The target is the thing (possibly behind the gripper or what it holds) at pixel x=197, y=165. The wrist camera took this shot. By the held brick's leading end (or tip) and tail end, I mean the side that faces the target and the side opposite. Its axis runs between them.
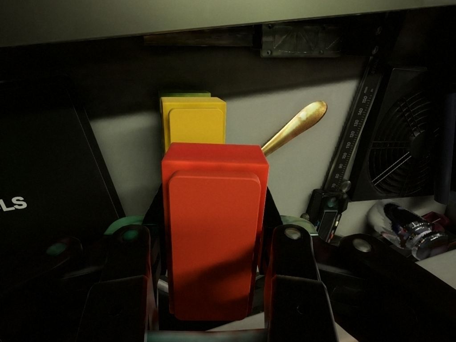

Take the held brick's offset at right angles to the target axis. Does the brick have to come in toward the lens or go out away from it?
in

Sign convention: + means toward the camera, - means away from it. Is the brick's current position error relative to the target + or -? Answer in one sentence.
The error is -.

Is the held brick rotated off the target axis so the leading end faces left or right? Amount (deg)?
13.0° right

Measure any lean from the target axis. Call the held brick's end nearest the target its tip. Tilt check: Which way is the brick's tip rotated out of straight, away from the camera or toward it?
The tip is rotated 4.7° away from the camera.

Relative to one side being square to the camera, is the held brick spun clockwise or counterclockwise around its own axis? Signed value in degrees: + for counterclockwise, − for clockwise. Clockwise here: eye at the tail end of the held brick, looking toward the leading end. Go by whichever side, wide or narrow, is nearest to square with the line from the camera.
0.3

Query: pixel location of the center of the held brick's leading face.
(213, 218)

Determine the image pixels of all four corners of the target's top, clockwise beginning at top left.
(167, 108), (224, 108), (221, 210), (173, 215)

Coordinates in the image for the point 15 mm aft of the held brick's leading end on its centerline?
(212, 241)

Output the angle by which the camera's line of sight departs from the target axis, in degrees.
23.8

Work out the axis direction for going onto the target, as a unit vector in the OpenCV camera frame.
[-0.27, -0.39, 0.88]

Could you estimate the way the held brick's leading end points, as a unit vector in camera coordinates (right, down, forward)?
[-0.03, -0.40, 0.92]

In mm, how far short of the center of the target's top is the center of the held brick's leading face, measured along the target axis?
38.6 mm

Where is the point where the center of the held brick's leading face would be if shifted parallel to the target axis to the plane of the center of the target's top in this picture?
(198, 178)

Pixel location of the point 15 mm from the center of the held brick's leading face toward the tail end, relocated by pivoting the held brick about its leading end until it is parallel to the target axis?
(222, 241)
